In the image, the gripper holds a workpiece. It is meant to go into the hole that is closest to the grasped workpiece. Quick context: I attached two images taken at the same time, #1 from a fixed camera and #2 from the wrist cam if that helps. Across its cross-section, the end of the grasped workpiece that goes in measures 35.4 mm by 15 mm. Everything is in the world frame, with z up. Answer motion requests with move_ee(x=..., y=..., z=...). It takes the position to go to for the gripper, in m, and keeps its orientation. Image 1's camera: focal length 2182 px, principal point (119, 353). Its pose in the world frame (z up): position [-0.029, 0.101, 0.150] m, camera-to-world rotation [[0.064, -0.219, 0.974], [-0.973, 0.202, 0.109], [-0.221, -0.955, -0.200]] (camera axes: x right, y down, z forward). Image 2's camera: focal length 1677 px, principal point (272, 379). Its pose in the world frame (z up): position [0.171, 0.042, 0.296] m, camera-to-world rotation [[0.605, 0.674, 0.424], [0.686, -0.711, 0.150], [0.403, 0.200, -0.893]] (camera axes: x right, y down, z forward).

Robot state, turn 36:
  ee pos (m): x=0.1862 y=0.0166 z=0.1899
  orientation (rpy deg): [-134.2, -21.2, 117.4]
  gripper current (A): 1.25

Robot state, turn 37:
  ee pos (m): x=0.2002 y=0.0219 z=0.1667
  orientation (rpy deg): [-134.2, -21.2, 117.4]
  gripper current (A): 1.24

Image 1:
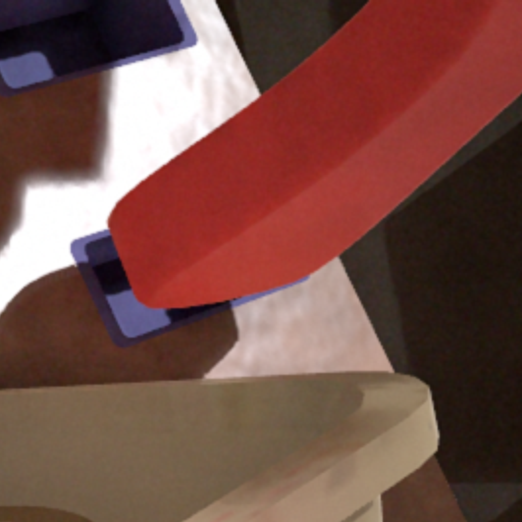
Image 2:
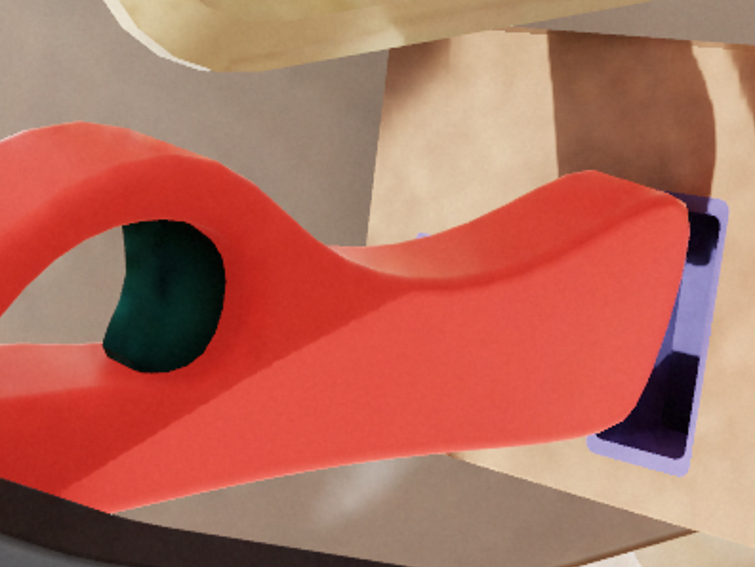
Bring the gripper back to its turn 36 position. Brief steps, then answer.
Now at x=0.2002 y=0.0219 z=0.1667
Move by x=-0.0140 y=-0.0053 z=0.0232
x: 0.2002 - 0.0140 = 0.1862
y: 0.0219 - 0.0053 = 0.0166
z: 0.1667 + 0.0232 = 0.1899
Final answer: move_ee(x=0.1862, y=0.0166, z=0.1899)

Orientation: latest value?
[-134.2, -21.2, 117.4]

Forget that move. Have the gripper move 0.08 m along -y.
move_ee(x=0.2002, y=-0.0581, z=0.1667)
